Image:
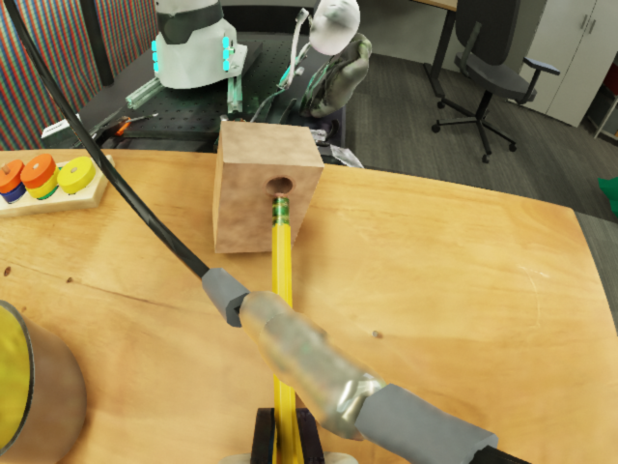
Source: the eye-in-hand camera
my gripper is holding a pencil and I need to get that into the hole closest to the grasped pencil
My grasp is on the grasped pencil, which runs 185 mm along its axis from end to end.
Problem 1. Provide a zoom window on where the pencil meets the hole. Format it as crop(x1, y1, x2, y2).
crop(230, 150, 330, 250)
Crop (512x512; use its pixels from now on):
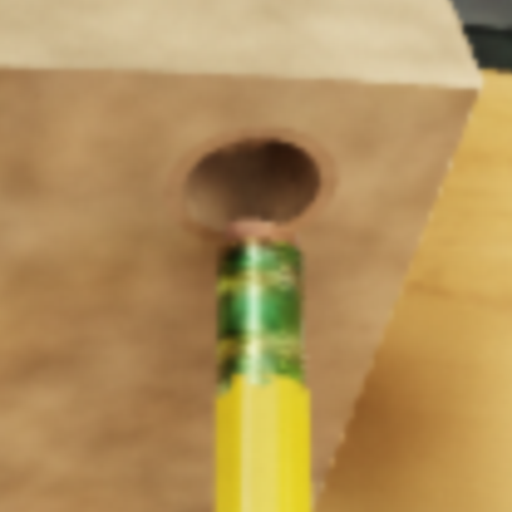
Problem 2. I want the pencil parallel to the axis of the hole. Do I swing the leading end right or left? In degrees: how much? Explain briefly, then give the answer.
Leading end at (260, 222)
20 mm back along its center line: (260, 407)
If it were straight, that would be at (300, 377)
The difference has a component of 45.9 px left
At about 10.76 px/mm, that's 45.9 / 10.76 = 4.3 mm
Its rear end leans asin(4.3 / 20) = 12° that way, so its leading end points right
Final answer: left, 12°
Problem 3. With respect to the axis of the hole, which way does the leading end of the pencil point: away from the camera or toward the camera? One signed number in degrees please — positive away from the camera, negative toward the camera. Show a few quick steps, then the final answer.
If it were straight, the pencil would be seen about 47° from end-on
It's seen about 60° from end-on
Its rear end leans 60 - 47 = 13° away from the camera, so its leading end points toward the camera
Final answer: -13
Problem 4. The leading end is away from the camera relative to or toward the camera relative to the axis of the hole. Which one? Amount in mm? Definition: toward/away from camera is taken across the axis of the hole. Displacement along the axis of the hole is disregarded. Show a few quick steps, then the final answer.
Leading end at (260, 222), hole at (251, 187)
Gap along the axis ≈ 1.1 mm
Pushed straight in, it lands at (258, 214)
Its miss has a component of 27.8 px away from the camera
Scale that way ≈ 6.97 px/mm
Offset = 27.8 / 6.97 = 4.0 mm
Final answer: away, 4.0 mm
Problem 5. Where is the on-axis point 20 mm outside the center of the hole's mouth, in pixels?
(290, 342)
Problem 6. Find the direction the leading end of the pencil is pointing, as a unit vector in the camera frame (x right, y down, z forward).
[-0.04, -0.92, 0.39]
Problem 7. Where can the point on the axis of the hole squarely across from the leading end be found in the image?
(253, 195)
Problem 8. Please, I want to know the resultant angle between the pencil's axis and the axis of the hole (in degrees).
17°
